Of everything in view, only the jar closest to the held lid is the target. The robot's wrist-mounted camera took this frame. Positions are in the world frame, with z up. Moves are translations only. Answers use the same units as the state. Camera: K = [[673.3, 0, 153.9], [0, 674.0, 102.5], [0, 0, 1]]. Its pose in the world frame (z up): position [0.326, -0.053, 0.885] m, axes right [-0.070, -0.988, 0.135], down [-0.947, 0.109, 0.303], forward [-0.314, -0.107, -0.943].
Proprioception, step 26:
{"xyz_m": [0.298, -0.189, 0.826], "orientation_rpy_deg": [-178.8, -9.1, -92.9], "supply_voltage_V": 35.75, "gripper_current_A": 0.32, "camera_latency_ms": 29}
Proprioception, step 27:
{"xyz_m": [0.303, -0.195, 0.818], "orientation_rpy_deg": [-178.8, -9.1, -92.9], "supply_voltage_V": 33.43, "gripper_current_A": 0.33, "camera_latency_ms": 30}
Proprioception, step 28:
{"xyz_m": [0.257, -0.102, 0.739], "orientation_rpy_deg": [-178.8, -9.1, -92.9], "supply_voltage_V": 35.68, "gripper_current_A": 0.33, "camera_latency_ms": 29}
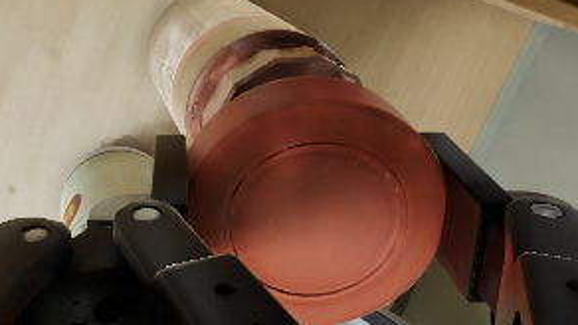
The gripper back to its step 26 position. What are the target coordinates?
[0.298, -0.189, 0.826]

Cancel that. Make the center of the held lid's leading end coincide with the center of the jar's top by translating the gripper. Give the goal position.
[0.254, -0.113, 0.704]

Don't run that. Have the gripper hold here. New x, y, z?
[0.257, -0.102, 0.739]
